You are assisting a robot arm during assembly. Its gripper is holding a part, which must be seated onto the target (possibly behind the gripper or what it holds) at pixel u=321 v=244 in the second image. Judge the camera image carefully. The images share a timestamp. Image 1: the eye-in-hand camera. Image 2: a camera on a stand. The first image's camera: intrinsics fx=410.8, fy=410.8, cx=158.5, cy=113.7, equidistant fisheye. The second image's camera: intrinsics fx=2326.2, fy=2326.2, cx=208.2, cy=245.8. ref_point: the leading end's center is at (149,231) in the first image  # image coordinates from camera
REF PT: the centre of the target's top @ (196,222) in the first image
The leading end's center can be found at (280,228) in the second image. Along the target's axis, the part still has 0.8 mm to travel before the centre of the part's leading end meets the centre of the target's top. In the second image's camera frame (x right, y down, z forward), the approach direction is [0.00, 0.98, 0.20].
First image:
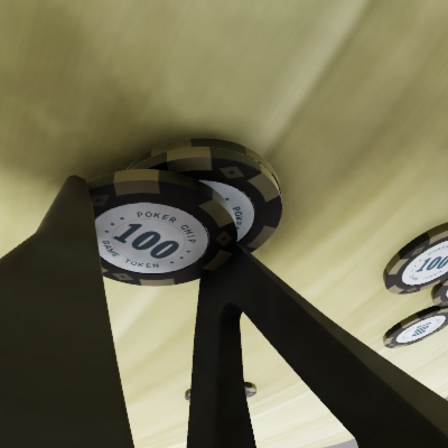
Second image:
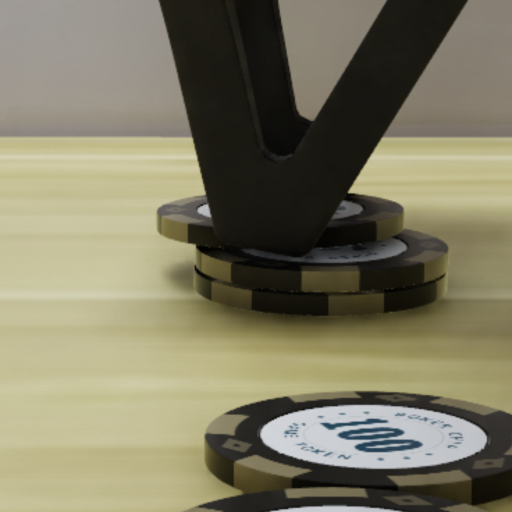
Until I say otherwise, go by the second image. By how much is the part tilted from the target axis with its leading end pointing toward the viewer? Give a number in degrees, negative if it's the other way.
1.5
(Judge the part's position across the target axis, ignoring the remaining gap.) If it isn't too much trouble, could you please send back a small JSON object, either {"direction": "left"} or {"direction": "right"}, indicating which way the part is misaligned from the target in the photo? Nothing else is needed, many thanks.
{"direction": "left"}
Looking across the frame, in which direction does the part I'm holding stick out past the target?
To the left.
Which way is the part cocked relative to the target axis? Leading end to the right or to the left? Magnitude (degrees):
1.1° right
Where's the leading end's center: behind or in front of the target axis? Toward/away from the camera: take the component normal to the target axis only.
behind
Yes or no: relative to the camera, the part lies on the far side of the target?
Yes
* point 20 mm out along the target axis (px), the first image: (201,298)
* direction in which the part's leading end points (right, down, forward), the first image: [0.04, -0.58, 0.81]
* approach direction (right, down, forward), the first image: [0.00, -0.58, 0.82]
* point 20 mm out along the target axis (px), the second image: (323,119)
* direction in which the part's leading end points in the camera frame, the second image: [0.01, 0.98, 0.17]
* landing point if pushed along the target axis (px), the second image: (280,233)
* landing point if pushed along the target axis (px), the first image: (149,228)
